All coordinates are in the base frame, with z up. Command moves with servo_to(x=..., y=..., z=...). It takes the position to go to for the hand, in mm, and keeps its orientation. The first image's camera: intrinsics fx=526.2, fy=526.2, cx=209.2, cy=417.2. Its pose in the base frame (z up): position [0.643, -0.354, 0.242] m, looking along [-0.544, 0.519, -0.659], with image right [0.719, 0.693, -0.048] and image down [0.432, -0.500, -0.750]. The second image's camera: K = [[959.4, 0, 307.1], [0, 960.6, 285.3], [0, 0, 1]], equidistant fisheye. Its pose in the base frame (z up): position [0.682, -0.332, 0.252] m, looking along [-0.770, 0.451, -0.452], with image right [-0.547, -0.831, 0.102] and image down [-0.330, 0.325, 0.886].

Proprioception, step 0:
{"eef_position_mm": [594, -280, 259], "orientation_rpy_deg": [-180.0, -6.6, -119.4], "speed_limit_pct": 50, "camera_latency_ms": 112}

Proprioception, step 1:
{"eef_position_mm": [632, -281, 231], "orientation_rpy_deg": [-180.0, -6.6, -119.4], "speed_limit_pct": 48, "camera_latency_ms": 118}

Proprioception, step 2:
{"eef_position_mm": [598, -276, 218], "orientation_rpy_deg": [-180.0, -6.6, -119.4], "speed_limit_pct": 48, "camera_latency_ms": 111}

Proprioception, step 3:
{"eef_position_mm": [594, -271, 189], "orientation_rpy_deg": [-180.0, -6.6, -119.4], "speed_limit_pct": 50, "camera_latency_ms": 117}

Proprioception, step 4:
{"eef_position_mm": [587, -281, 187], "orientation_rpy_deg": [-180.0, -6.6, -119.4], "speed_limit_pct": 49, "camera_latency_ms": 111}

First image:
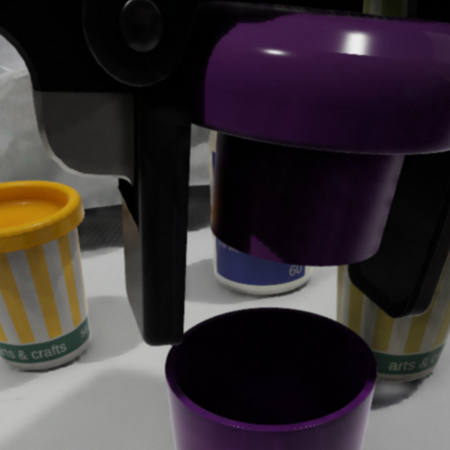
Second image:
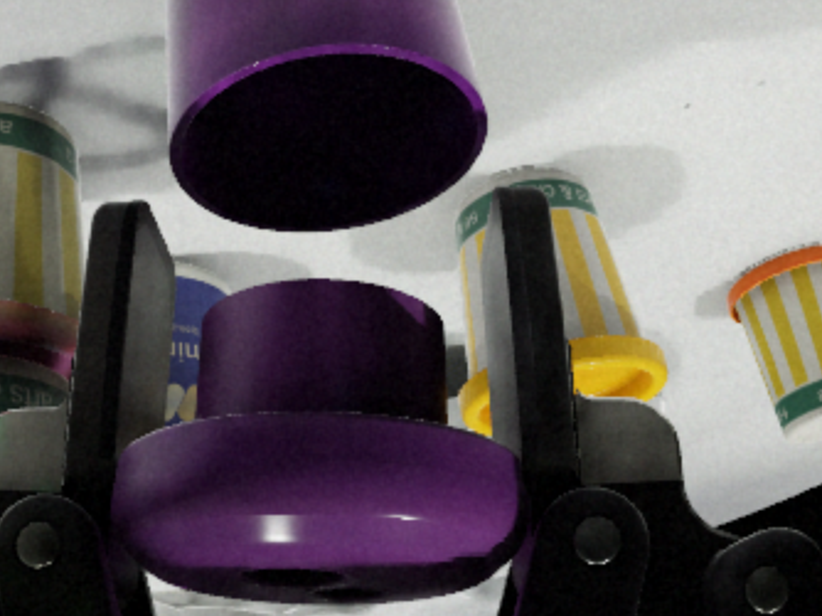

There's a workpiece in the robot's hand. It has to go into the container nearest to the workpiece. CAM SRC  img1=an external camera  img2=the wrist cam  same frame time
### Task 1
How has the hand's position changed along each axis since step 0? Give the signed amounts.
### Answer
[-7, -1, -72]

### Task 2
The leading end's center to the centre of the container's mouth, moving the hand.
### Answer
servo_to(x=585, y=-284, z=161)

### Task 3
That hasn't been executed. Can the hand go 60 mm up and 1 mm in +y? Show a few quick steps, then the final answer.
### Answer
Now at [587, -281, 187]
Move by [0, 1, 60]
x: 587 + 0 = 587
y: -281 + 1 = -280
z: 187 + 60 = 247
=> servo_to(x=587, y=-280, z=247)
